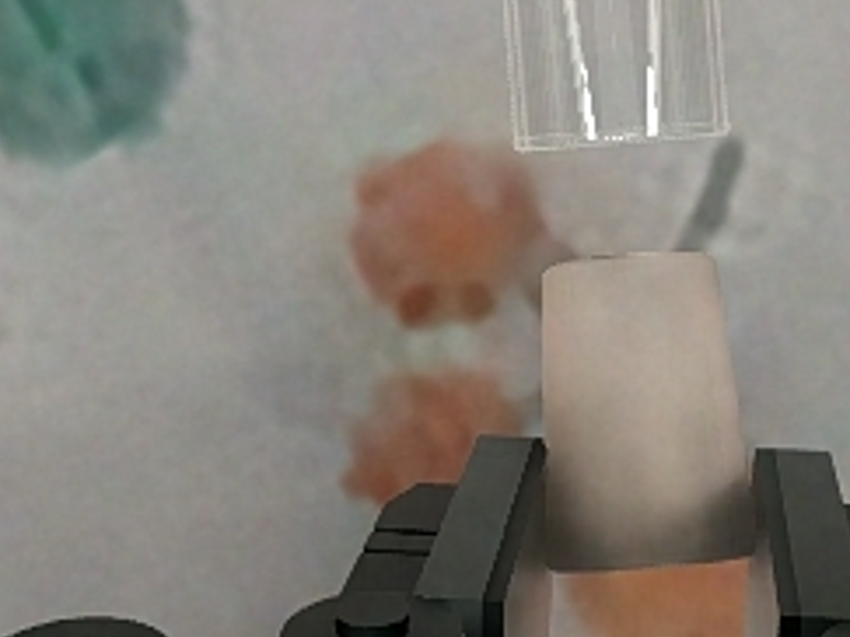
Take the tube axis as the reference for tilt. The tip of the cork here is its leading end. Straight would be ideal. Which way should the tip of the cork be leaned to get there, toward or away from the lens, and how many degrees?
Toward the lens, 11°
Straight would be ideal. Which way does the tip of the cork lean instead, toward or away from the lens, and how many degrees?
Away from the lens, 11°
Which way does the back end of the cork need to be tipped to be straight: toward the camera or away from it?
The back end needs to be tipped away from the camera.
